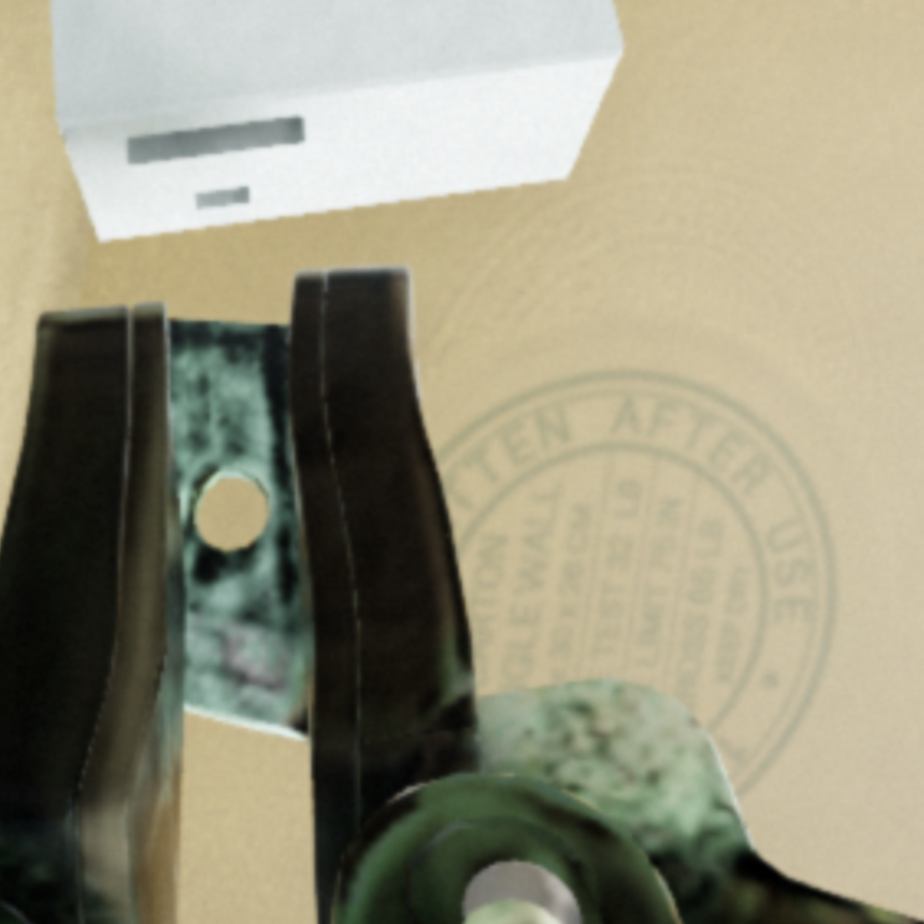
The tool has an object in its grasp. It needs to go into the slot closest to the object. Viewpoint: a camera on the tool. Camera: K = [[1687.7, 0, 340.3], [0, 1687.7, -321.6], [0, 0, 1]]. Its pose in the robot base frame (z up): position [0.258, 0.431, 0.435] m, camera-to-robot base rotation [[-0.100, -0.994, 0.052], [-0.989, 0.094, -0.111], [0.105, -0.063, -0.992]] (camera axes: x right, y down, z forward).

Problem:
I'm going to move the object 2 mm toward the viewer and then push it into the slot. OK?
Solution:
Not yet. Swing the object's back end 4° to the right and 5° away from the viewer, pivoting on its leading end. Then make that move, and push it straight in.
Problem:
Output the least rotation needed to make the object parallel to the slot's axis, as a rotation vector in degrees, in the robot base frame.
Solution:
[2, -5, 3]
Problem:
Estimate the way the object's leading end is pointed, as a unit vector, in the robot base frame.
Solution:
[0.81, -0.06, -0.58]
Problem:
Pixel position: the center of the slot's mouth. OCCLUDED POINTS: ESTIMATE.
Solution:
[215, 140]
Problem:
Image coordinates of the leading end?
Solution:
[225, 316]
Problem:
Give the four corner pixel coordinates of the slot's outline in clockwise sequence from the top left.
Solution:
[121, 138], [304, 114], [304, 142], [128, 165]
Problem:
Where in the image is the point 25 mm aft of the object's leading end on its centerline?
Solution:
[241, 738]
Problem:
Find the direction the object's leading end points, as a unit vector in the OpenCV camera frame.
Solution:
[-0.08, -0.78, 0.62]
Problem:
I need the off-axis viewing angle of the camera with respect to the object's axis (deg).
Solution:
72°
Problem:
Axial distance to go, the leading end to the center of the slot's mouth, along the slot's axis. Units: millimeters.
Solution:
12 mm
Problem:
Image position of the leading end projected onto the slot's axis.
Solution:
[232, 308]
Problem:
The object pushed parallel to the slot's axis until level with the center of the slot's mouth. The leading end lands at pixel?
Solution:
[209, 149]
